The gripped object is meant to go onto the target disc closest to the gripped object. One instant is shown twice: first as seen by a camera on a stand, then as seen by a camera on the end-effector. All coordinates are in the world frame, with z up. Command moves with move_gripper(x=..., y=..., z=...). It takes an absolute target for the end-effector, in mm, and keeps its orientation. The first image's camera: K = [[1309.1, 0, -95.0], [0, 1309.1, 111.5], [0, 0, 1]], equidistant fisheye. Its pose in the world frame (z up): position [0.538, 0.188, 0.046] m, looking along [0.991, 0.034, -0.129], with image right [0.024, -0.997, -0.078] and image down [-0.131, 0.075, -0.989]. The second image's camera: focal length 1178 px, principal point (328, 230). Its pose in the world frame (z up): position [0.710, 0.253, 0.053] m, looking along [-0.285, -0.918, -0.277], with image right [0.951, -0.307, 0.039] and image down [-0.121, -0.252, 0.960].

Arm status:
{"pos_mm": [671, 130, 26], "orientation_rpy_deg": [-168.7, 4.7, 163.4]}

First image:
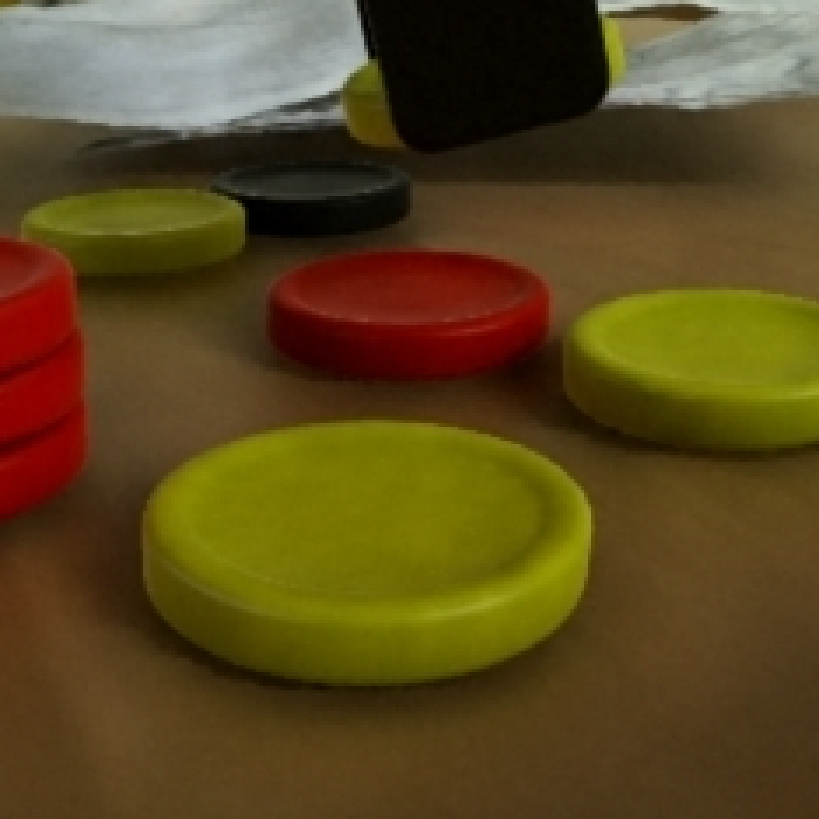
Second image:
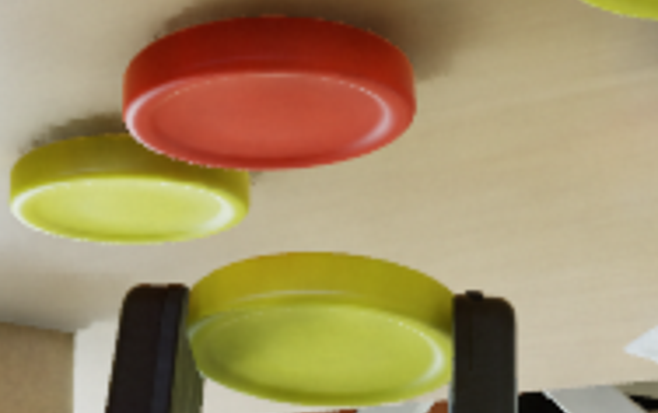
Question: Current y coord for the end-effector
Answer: 130
